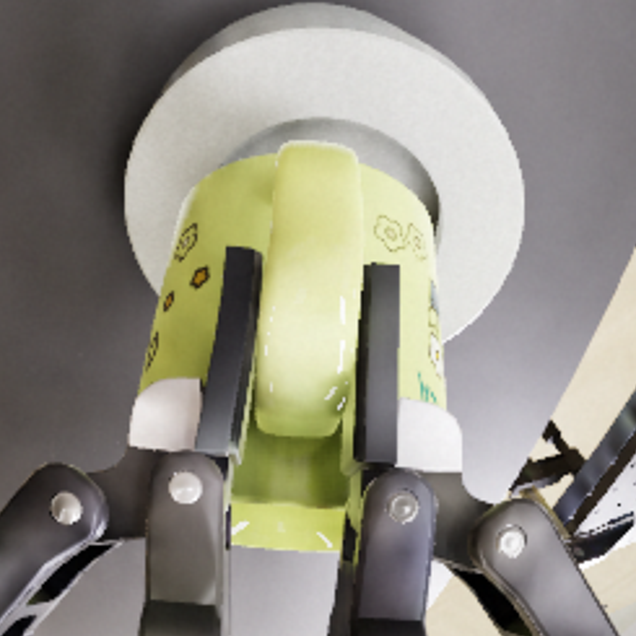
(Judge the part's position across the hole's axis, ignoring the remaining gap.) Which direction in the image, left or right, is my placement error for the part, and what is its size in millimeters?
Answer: Left, 5.6 mm

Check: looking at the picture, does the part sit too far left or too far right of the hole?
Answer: Too far left

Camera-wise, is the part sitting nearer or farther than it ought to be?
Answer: nearer

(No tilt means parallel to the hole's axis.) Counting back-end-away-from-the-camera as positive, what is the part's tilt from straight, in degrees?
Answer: 22.3 degrees

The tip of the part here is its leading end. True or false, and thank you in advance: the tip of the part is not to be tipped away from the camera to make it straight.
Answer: False

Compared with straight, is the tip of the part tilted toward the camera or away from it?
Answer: The tip is tilted 22.3° toward the camera.
